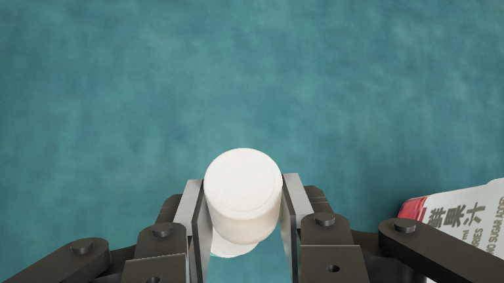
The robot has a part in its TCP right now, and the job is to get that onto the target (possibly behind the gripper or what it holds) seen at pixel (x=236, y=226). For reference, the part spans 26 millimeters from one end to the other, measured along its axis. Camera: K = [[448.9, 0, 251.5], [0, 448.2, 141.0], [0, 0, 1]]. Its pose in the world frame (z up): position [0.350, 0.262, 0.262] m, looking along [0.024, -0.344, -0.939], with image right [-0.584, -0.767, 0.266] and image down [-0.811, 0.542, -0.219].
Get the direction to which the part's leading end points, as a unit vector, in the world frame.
[-0.39, -0.03, -0.92]

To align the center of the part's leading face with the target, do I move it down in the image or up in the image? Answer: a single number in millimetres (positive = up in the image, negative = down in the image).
-4.8

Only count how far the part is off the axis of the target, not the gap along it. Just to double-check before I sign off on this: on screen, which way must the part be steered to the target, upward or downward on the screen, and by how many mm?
Downward, 4.8 mm

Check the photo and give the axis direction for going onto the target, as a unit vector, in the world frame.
[0.00, 0.00, -1.00]
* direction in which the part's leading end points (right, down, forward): [0.01, 0.51, 0.86]
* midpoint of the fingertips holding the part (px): (245, 210)

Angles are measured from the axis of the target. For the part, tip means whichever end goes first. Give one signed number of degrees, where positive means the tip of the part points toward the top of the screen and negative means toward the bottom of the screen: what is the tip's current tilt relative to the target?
-17

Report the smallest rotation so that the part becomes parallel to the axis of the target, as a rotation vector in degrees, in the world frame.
[2, -23, 0]

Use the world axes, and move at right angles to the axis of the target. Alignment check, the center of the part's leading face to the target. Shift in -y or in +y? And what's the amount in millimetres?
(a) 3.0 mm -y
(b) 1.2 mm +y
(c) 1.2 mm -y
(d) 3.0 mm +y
d

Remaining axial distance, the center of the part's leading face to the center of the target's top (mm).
Can't tell exactly from nearly end-on: roughly 4 to 23 mm. A look from the side would settle it.

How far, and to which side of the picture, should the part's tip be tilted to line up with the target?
15° to the left

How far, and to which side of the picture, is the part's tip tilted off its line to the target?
15° to the right

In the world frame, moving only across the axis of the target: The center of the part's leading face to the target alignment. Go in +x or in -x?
-x
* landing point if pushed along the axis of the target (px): (236, 214)
